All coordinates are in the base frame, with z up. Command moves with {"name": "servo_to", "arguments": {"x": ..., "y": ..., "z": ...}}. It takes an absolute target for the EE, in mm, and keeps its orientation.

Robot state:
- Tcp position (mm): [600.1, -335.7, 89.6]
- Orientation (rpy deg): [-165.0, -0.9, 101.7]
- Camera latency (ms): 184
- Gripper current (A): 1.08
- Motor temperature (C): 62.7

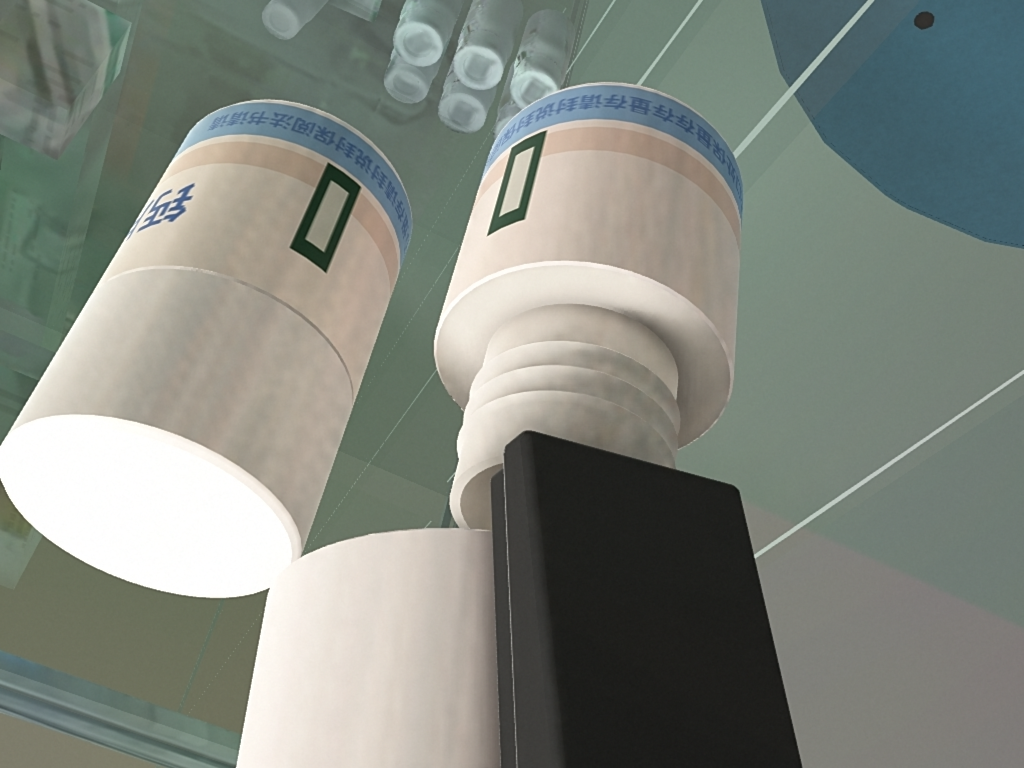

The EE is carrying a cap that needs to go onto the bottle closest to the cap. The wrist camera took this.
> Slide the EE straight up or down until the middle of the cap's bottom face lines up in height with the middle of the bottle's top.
{"name": "servo_to", "arguments": {"x": 600.1, "y": -335.7, "z": 68.9}}
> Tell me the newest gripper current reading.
1.08 A
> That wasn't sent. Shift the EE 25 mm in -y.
{"name": "servo_to", "arguments": {"x": 600.1, "y": -360.7, "z": 89.6}}
